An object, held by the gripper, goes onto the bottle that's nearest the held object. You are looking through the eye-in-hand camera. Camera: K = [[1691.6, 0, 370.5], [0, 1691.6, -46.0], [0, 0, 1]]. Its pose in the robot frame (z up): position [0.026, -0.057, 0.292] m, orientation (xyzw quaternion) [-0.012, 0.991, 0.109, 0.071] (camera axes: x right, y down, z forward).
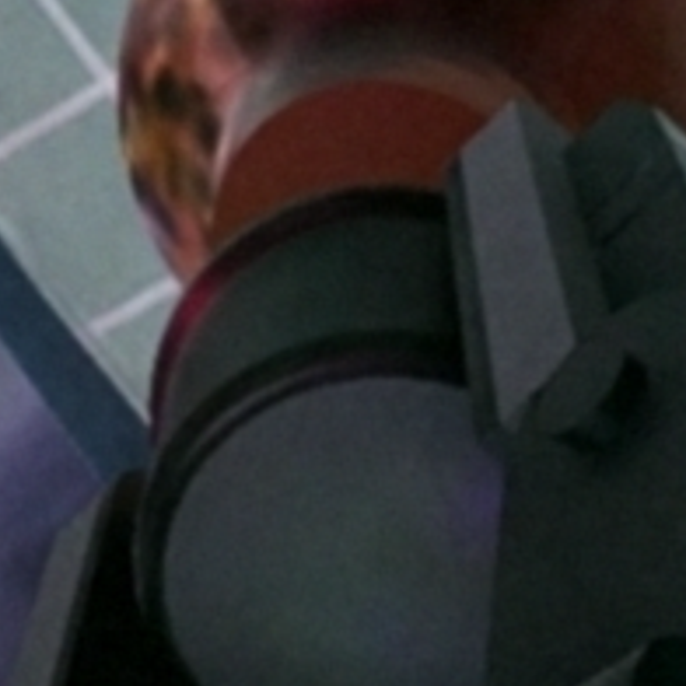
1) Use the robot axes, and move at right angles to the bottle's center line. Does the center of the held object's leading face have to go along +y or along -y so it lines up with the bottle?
-y
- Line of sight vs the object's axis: 29°
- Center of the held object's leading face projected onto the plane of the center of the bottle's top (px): (403, 356)
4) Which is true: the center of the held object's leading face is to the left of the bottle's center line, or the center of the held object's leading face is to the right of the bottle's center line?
Right
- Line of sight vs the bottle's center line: 24°
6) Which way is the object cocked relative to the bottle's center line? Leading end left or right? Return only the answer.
Left
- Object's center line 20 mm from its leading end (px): (389, 573)
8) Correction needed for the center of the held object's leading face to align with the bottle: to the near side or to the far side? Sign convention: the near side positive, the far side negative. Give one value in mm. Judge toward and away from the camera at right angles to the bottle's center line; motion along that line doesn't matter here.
+7.6
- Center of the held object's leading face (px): (389, 405)
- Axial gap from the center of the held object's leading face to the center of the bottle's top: 7.6 mm
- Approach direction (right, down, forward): [0.14, -0.22, 0.97]
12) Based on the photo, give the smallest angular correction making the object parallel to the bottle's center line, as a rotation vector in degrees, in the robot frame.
[1, 8, 0]
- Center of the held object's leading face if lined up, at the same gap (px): (368, 293)
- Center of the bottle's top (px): (383, 251)
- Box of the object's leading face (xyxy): [153, 181, 628, 614]
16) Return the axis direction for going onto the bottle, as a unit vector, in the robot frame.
[0.00, 0.00, -1.00]
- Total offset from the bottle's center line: 8.4 mm
